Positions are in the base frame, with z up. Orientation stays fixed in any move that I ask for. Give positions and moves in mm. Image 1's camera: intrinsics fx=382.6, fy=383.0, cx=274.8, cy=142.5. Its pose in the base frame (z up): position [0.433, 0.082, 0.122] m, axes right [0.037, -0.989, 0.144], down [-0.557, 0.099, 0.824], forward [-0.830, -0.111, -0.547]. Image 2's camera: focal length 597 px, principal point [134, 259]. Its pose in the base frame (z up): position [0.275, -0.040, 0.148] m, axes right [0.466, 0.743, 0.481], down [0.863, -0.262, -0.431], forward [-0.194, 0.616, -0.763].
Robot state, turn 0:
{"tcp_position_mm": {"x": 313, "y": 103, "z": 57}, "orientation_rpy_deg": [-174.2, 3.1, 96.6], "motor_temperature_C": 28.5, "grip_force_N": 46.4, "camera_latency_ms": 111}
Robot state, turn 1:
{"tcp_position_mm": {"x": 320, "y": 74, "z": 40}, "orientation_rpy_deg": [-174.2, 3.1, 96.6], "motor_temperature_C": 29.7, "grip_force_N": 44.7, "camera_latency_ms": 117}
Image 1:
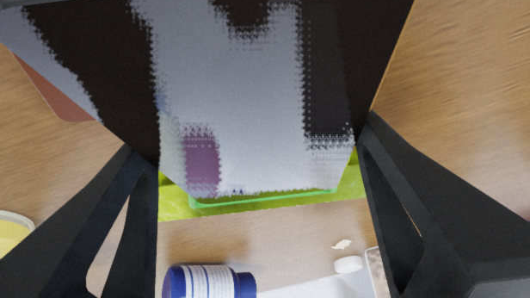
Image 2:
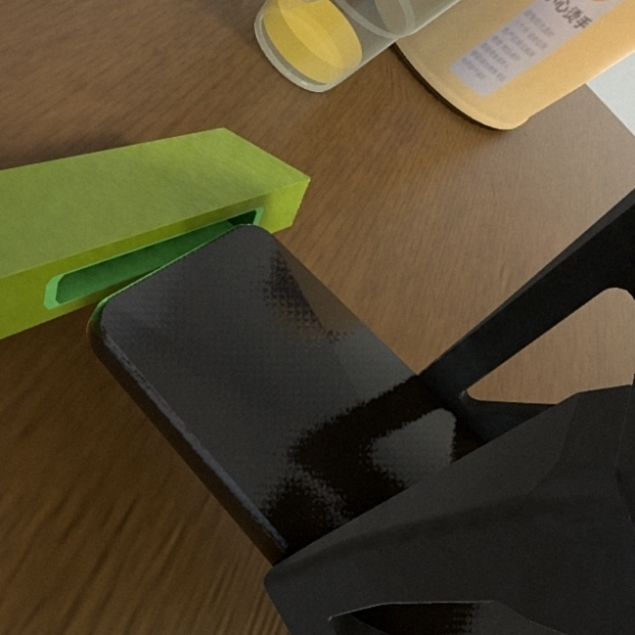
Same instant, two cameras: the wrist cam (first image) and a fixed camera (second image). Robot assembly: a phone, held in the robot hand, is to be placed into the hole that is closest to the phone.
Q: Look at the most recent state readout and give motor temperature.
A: 29.7 C
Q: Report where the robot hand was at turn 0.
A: {"x": 313, "y": 103, "z": 57}
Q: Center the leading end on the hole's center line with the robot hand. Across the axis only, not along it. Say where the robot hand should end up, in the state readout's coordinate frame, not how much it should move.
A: {"x": 320, "y": 76, "z": 41}
